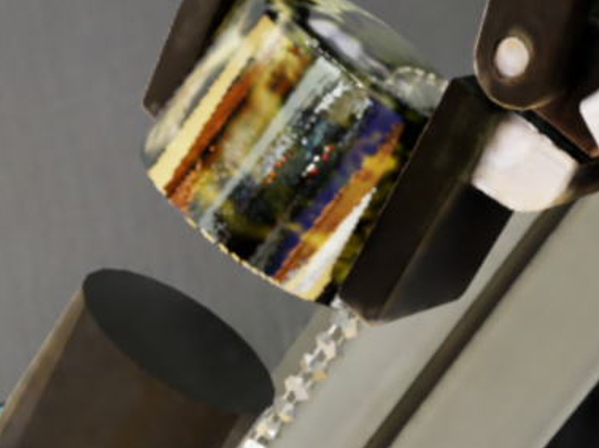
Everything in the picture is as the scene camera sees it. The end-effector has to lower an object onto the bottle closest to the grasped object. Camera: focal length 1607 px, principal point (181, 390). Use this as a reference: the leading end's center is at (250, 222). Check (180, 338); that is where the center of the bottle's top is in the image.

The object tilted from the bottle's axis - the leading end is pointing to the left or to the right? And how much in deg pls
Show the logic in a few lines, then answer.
Leading end at (250, 222)
30 mm back along its center line: (377, 52)
If it were straight, that would be at (367, 45)
The difference has a component of 12.4 px to the right
At about 7.35 px/mm, that's 12.4 / 7.35 = 1.7 mm
Its upper end leans asin(1.7 / 30) = 3° that way, so its leading end points to the left
So: 3° left
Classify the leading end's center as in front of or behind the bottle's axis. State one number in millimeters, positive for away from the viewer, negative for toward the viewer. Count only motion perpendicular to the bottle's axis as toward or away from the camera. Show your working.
Leading end at (250, 222), bottle at (180, 338)
Gap along the axis ≈ 20.9 mm
Pushed straight on, it lands at (175, 334)
Its miss has a component of 0.6 px away from the viewer
Scale that way ≈ 2.58 px/mm
Offset = 0.6 / 2.58 = 0.2 mm
So: +0.2
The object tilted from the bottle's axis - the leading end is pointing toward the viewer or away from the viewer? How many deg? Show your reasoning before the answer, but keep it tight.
If it were straight, the object would be seen about 72° from end-on
It's seen about 74° from end-on
Its upper end leans 74 - 72 = 2° away from the viewer, so its leading end points toward the viewer
So: 2° toward
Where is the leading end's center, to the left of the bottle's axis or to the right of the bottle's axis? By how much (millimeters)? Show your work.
Leading end at (250, 222), bottle at (180, 338)
Gap along the axis ≈ 20.9 mm
Pushed straight on, it lands at (175, 334)
Its miss has a component of 6.4 px to the left
Scale that way ≈ 6.73 px/mm
Offset = 6.4 / 6.73 = 1.0 mm
So: 1.0 mm left
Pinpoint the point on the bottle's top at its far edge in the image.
(203, 303)
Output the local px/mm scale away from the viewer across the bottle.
2.6
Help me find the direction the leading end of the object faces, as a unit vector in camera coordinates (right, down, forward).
[-0.56, 0.73, 0.38]
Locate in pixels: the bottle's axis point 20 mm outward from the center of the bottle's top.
(252, 231)
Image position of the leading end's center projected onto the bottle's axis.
(255, 226)
